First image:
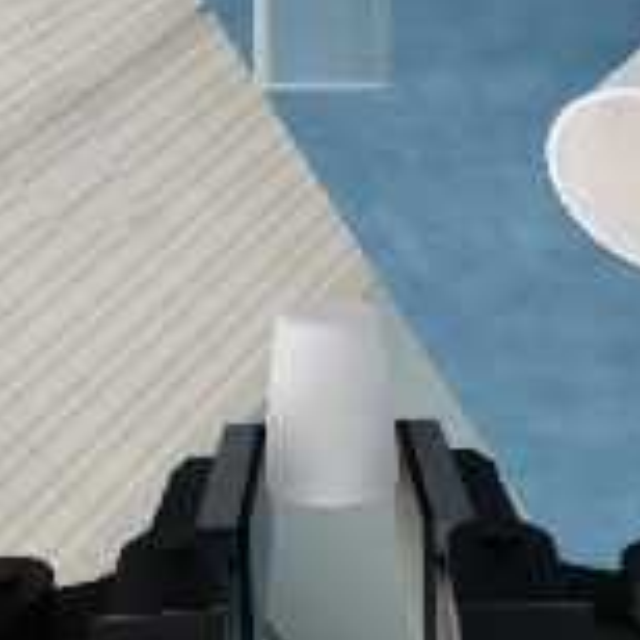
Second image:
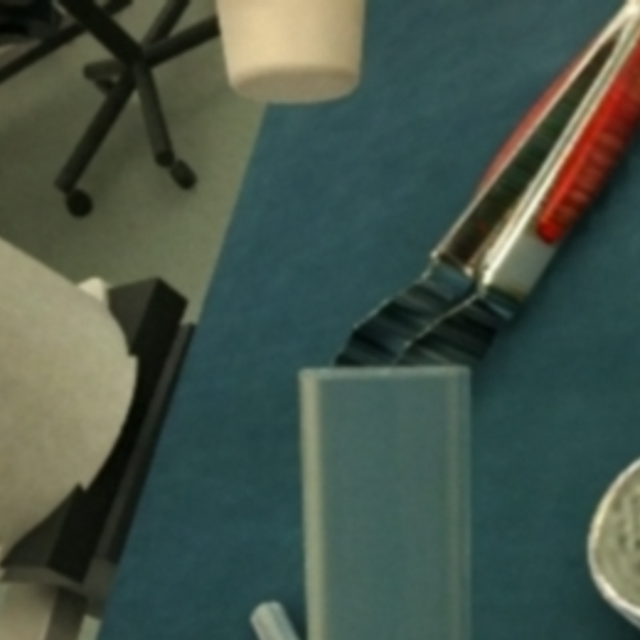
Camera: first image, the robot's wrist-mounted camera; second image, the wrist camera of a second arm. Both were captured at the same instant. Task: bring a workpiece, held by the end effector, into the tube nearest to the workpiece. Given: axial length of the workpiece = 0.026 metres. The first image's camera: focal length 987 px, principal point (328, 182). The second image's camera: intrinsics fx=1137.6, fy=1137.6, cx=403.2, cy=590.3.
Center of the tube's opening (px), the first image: (323, 88)
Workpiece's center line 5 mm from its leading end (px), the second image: (292, 43)
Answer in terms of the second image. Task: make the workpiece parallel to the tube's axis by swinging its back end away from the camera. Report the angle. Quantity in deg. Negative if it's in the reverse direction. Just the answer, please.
-1
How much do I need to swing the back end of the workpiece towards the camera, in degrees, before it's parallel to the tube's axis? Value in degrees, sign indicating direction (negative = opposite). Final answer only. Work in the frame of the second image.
1
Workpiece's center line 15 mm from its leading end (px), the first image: (329, 406)
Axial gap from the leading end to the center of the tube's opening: 32 mm
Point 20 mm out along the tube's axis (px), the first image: (324, 216)
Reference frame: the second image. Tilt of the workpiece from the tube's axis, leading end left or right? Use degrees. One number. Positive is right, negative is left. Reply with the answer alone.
1
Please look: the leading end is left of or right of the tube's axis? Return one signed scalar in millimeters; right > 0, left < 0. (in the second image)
-10
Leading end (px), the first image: (327, 308)
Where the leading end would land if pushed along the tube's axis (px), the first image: (325, 90)
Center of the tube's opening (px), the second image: (384, 367)
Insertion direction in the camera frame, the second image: [0.02, 0.98, 0.19]
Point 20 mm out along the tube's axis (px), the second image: (381, 197)
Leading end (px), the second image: (294, 89)
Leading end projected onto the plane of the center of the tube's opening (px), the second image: (304, 368)
